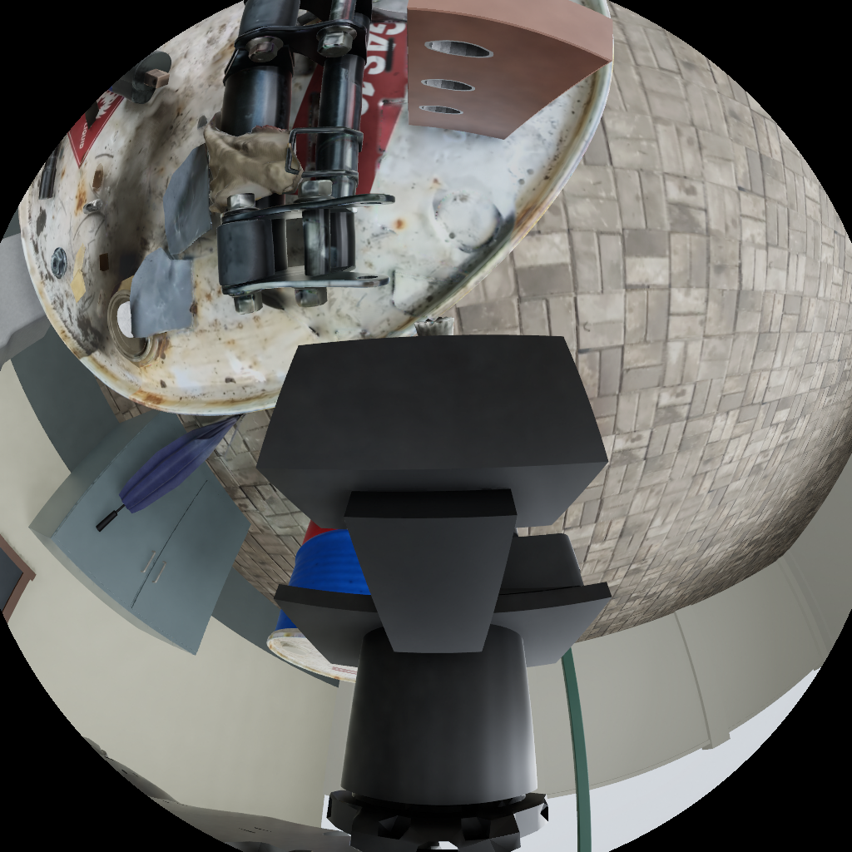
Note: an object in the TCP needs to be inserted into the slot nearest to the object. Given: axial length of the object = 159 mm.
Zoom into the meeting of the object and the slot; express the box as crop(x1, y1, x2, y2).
crop(220, 0, 640, 420)
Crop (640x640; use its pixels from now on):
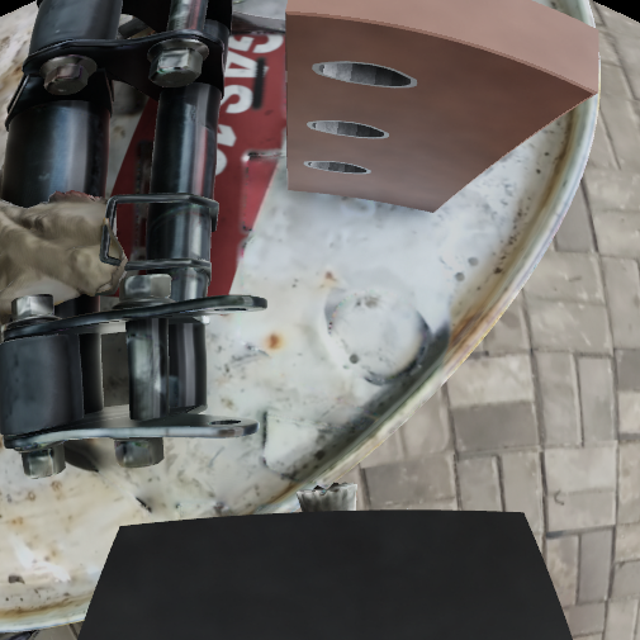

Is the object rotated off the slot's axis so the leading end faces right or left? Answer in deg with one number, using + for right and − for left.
-10

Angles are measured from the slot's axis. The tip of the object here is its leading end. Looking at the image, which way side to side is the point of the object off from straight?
Left

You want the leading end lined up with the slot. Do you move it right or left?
left

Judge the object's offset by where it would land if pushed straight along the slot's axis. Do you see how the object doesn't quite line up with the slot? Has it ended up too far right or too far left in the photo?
It's ended up too far right.

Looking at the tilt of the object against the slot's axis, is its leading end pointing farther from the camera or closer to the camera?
closer

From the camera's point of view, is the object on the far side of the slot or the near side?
The near side

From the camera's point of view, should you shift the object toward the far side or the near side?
The far side
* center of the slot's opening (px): (348, 129)
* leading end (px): (326, 484)
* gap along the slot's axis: 101.6 mm
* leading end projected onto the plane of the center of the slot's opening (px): (375, 122)
